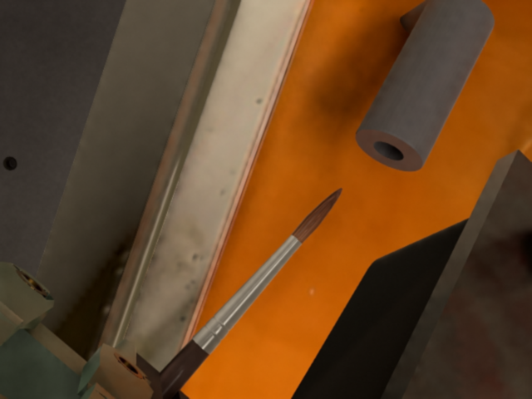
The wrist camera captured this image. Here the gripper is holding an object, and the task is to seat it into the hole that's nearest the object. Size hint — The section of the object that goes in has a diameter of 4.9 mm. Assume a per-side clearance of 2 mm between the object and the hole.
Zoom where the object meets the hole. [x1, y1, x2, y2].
[200, 100, 440, 340]
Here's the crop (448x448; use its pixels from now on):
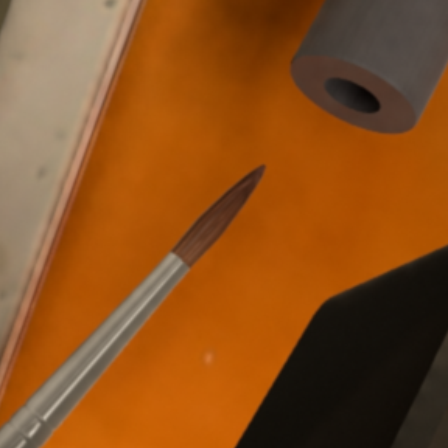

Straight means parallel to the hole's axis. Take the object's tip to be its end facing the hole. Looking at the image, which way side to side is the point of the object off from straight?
Right

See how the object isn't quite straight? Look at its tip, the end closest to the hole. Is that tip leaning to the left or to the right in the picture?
Right

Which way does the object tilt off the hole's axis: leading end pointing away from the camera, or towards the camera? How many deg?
towards, 2.1 degrees

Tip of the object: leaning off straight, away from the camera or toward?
Toward

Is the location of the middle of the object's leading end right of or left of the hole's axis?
left

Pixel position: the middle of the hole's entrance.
[351, 95]

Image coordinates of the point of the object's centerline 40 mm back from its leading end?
[76, 375]

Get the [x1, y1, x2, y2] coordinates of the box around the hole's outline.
[324, 77, 380, 112]

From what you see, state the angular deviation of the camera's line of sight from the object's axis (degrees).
73.8 degrees

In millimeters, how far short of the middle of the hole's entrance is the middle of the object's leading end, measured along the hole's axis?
16.1 mm

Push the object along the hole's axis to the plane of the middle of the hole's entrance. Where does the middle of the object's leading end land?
[314, 74]

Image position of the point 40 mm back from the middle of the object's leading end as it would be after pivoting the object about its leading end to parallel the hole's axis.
[129, 413]
